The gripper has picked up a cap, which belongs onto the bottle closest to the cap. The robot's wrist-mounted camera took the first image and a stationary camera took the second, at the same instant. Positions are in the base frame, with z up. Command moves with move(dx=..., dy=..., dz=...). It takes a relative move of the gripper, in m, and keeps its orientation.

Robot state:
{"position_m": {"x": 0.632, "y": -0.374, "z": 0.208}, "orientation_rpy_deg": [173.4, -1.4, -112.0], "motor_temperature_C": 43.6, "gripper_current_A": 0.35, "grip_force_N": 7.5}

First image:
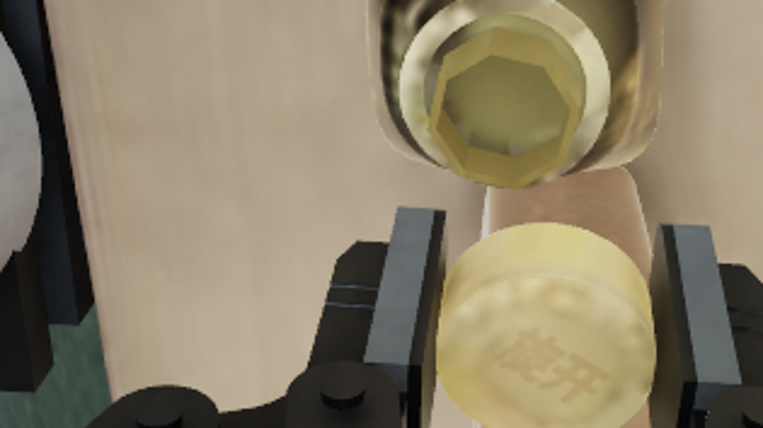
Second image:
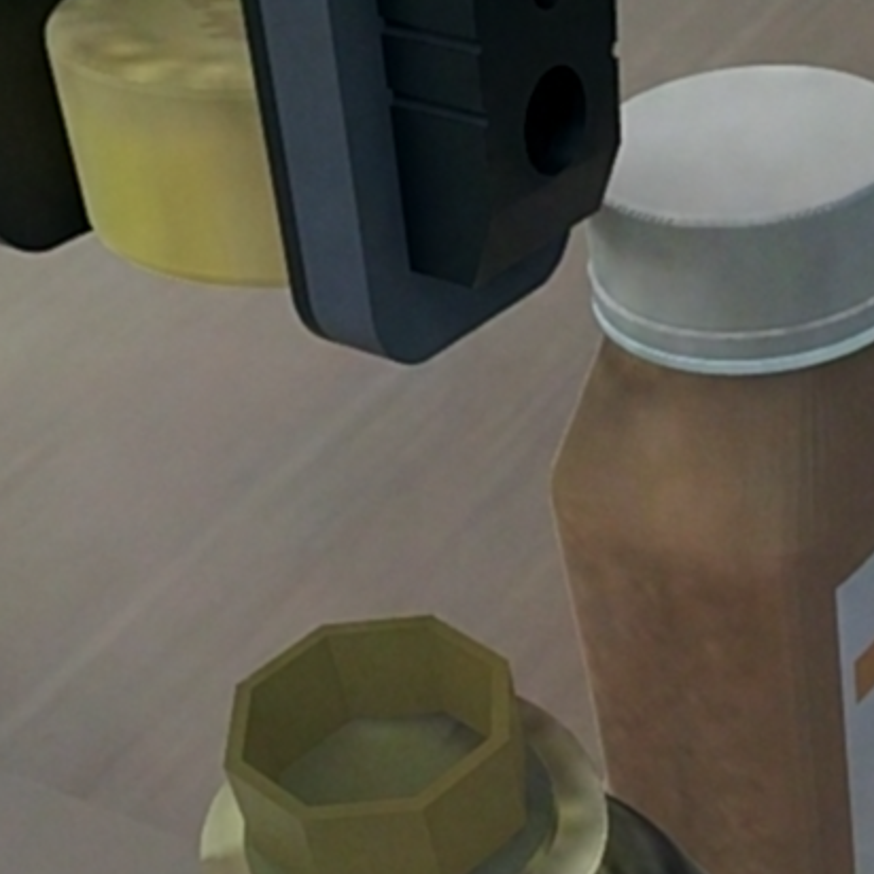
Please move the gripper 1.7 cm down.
move(dx=0.000, dy=0.000, dz=-0.017)
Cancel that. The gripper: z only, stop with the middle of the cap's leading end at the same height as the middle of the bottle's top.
move(dx=0.000, dy=0.000, dz=-0.036)
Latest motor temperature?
43.6 C
